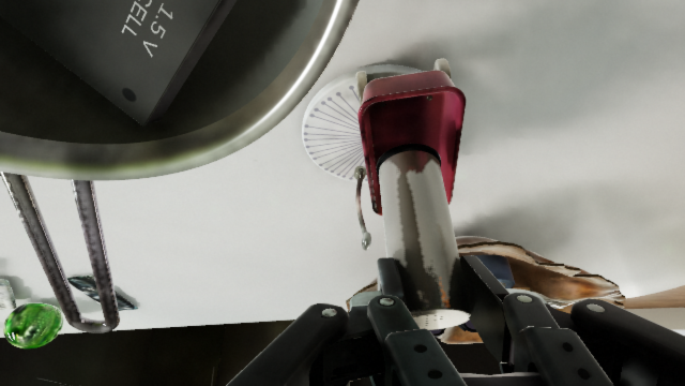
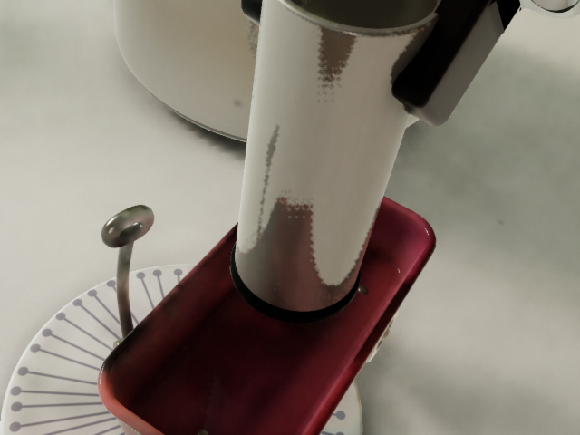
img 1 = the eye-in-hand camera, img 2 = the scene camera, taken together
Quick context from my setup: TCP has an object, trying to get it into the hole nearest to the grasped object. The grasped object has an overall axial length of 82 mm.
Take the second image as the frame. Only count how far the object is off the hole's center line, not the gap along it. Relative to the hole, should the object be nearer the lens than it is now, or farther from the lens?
Nearer
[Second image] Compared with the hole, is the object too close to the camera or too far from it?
Too far
